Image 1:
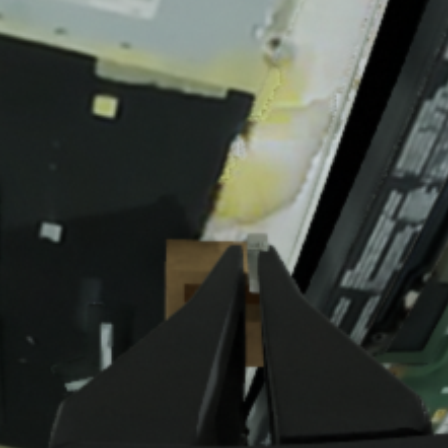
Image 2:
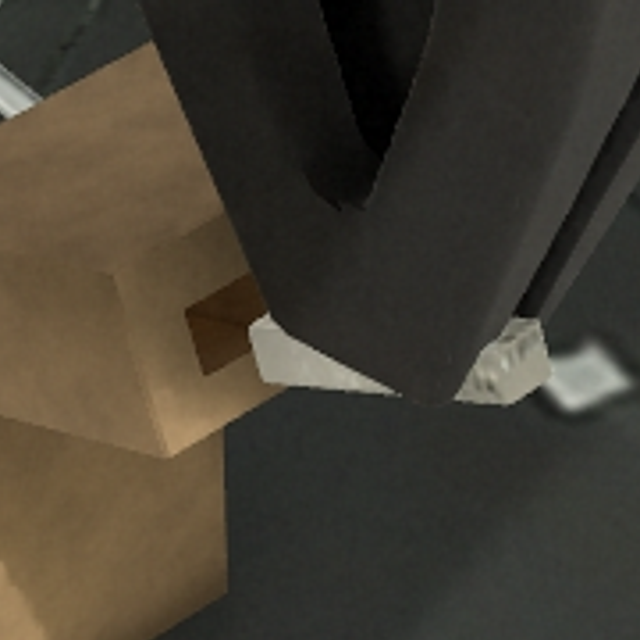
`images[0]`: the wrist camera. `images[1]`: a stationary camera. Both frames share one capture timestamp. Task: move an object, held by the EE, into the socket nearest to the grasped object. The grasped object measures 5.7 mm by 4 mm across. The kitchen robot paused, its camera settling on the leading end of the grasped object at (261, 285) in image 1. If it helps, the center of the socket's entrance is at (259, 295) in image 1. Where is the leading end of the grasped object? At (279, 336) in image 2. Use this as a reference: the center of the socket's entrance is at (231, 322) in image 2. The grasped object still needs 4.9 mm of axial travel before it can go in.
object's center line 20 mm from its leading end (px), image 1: (258, 244)
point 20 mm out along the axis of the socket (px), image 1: (270, 256)
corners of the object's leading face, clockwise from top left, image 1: (249, 278), (273, 277), (273, 292), (249, 293)
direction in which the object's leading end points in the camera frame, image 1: [0.02, 0.70, 0.71]
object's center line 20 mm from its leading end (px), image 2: (508, 362)
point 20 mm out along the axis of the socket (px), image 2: (422, 366)
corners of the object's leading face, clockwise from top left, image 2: (243, 328), (299, 290), (314, 345), (258, 383)
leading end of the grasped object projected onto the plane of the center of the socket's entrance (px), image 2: (234, 326)
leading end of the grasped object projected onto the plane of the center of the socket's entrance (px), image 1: (259, 293)
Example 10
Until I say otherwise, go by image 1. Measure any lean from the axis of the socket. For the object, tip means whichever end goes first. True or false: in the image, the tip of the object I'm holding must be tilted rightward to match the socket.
False
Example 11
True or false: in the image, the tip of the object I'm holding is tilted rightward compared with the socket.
True
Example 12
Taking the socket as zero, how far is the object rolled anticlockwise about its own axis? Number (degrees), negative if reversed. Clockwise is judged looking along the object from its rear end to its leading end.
-1.0
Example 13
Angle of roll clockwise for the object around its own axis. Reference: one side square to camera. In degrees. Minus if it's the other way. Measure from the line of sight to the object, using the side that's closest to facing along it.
2.6
